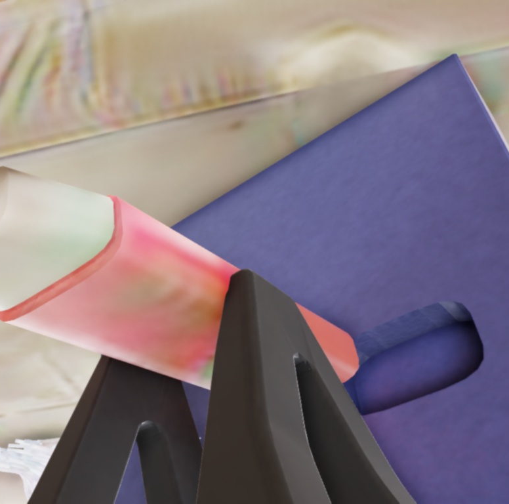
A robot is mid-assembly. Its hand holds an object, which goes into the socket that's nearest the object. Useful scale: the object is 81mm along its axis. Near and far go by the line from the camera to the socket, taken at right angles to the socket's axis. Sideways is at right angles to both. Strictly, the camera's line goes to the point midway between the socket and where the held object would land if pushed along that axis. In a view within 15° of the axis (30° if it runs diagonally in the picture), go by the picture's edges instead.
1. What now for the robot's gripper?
Tilt the object's tail end 3° toward the top of the picture and 6° further from the camera, pivoting on its leading end. Move the object 13.0 mm toward the top of the picture and 15.7 mm nearer to the camera. Then guide it straight in.
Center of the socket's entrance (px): [401, 358]
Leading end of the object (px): [303, 370]
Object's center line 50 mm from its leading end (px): [141, 298]
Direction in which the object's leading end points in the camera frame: [0.59, 0.36, 0.72]
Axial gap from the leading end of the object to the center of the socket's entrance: 3.2 mm
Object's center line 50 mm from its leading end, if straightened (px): [136, 272]
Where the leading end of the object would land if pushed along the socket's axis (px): [312, 375]
